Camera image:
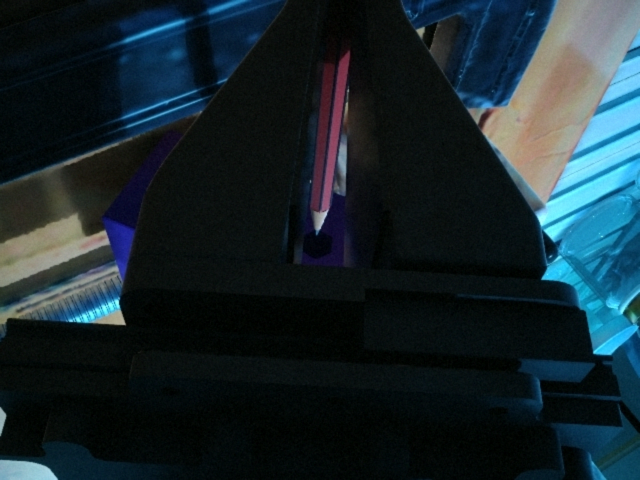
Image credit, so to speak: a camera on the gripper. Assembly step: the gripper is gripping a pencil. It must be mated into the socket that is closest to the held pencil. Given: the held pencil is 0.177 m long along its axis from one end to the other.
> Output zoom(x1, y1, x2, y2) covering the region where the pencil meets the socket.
zoom(240, 170, 380, 310)
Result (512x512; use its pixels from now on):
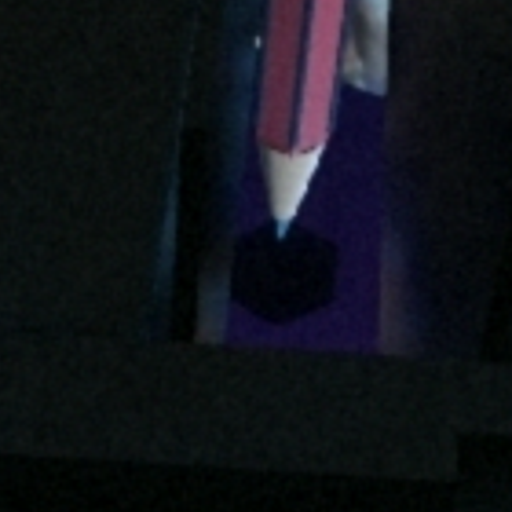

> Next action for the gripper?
Tilt the pencil's tail end 6.7° further from the camera, pivoting on its leading end. Then push it straight in.

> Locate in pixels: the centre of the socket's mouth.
[281, 271]

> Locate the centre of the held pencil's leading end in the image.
[279, 236]

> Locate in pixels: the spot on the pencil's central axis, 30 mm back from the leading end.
[299, 57]

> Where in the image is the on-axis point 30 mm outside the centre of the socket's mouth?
[300, 64]

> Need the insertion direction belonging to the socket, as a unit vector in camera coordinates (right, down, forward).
[-0.05, 0.56, 0.83]

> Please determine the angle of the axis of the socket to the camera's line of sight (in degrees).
33.6°

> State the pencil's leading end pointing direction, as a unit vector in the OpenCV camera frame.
[-0.06, 0.45, 0.89]

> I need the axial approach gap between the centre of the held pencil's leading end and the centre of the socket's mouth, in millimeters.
6.6 mm

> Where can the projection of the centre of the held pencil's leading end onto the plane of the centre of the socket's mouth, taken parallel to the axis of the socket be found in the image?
[275, 278]

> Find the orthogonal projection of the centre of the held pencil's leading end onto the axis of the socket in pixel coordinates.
[285, 229]
